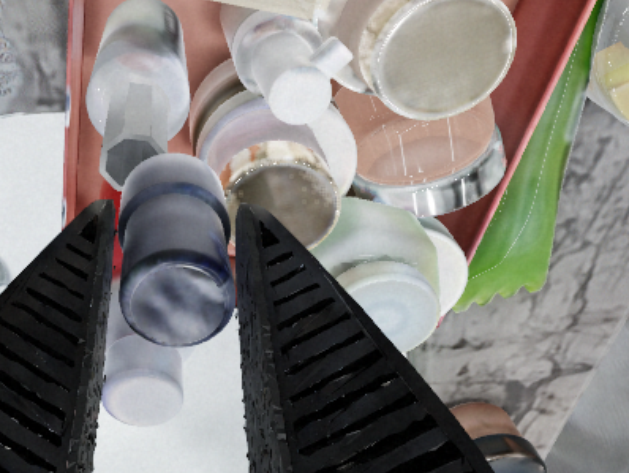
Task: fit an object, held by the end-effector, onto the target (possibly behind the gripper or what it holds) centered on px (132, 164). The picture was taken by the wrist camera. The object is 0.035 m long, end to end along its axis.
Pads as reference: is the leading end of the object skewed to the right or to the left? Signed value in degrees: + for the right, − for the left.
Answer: 0

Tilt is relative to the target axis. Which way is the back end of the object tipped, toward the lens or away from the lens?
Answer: Toward the lens

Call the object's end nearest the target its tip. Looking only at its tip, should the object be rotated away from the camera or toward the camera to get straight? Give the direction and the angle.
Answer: Toward the camera, 5°

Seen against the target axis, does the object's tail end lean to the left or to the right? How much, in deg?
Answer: 0 degrees

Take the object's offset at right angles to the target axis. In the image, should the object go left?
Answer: Yes

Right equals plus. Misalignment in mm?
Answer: 9 mm

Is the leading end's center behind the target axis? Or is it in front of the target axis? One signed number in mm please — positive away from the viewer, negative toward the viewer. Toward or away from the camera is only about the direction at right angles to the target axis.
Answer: 0

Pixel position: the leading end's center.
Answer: (172, 200)

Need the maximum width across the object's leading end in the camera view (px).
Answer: 102

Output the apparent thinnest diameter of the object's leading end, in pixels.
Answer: 90

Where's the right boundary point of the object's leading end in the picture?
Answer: (223, 201)

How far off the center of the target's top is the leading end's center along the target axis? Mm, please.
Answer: 15 mm

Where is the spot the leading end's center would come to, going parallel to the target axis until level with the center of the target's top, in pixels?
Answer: (171, 164)

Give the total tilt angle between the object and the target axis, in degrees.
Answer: 5
